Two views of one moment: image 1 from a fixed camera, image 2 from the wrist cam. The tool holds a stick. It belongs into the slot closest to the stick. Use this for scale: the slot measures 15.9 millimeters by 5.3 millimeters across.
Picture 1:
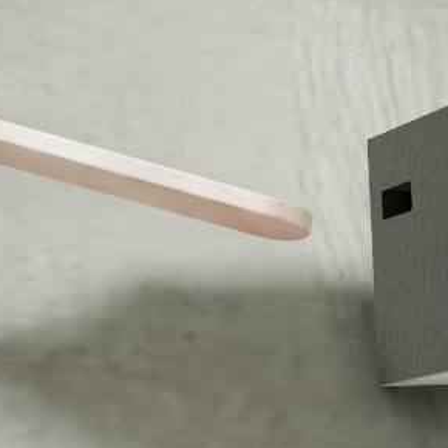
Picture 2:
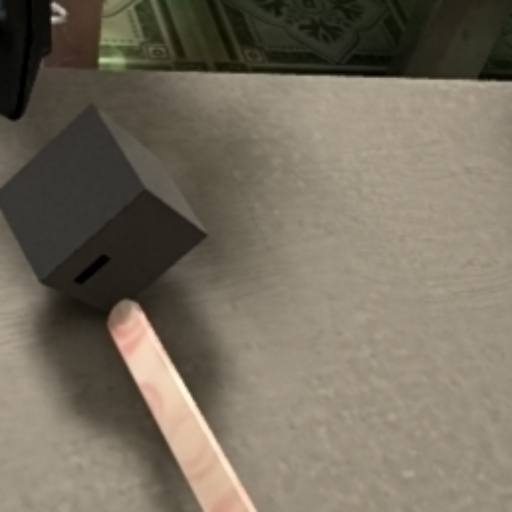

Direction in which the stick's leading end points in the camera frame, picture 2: [-0.47, -0.68, 0.57]
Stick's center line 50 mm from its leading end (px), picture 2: (167, 397)
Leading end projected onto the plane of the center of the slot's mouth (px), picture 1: (397, 228)
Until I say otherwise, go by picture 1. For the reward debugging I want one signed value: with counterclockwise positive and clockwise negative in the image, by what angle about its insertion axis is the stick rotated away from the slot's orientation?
5°
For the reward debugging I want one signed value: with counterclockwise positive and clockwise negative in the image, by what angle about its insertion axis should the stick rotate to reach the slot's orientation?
-5°
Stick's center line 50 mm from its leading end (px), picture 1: (45, 155)
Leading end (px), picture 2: (118, 307)
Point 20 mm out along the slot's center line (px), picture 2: (114, 309)
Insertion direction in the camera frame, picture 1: [0.94, -0.01, 0.33]
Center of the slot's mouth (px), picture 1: (396, 200)
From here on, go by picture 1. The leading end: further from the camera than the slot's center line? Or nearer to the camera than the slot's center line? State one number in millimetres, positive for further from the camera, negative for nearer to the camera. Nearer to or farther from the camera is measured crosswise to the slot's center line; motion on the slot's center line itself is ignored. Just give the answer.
-0.3
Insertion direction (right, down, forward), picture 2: [-0.51, -0.79, 0.33]
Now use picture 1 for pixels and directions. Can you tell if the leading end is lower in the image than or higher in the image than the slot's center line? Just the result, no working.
Lower
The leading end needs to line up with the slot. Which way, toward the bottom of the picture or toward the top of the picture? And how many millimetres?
Up, 5.0 mm
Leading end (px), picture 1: (307, 229)
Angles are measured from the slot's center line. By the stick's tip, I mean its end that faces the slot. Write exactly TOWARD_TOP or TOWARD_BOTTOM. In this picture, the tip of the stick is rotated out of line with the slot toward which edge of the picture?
TOWARD_BOTTOM
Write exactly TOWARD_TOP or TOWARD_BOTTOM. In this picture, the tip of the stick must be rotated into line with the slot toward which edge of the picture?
TOWARD_TOP
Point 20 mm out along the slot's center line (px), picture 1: (290, 201)
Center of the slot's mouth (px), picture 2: (91, 269)
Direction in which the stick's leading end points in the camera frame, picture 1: [0.89, 0.25, 0.38]
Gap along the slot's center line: 16.9 mm
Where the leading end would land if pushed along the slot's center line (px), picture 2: (99, 274)
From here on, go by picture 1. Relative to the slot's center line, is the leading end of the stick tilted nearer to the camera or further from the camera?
Further
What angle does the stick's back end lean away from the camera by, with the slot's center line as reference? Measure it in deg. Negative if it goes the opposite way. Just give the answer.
-3
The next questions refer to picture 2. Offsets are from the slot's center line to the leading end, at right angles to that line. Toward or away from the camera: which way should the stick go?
Toward the camera
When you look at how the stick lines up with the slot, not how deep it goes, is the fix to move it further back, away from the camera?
No
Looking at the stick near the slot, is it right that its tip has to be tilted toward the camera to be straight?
Yes
